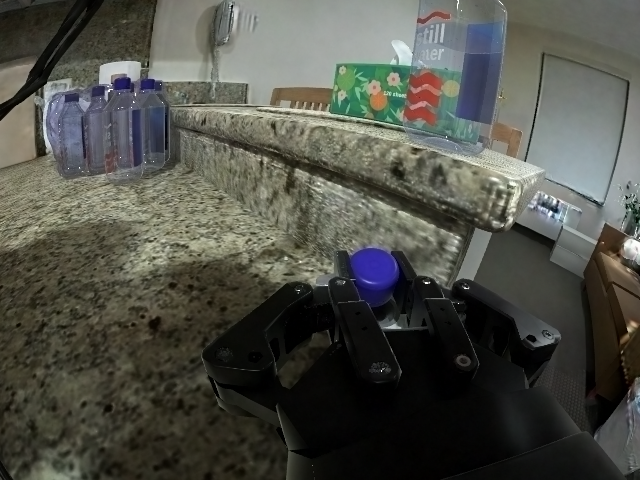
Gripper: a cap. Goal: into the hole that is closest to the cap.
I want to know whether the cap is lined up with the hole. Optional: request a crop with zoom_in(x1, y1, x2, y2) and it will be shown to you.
zoom_in(320, 230, 430, 340)
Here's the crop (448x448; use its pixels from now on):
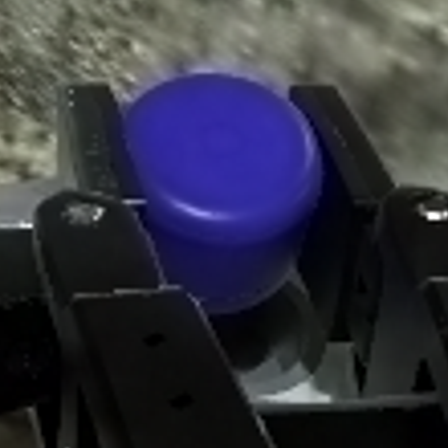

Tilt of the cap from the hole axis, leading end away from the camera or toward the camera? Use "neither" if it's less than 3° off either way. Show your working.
If it were straight, the cap would be seen about 56° from end-on
It's seen about 36° from end-on
Its upper end leans 56 - 36 = 20° toward the camera, so its leading end points away from the camera
So: Away

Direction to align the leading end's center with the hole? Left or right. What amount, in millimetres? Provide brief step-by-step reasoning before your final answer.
Leading end at [201, 230], hole at [214, 317]
Gap along the axis ≈ 17.8 mm
Pushed straight in, it lands at [176, 322]
Its miss has a component of 35.8 px left
Scale that way ≈ 6.36 px/mm
Offset = 35.8 / 6.36 = 5.6 mm
So: Right, 5.6 mm

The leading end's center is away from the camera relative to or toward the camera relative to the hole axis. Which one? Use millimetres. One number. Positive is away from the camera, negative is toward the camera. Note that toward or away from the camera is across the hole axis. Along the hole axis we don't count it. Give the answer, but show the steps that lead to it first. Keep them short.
Leading end at [201, 230], hole at [214, 317]
Gap along the axis ≈ 17.8 mm
Pushed straight in, it lands at [176, 322]
Its miss has a component of 14.1 px toward the camera
Scale that way ≈ 3.99 px/mm
Offset = 14.1 / 3.99 = 3.5 mm
So: -3.5
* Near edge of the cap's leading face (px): [177, 311]
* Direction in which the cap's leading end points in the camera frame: [0.00, 0.70, 0.71]
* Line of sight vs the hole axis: 52°
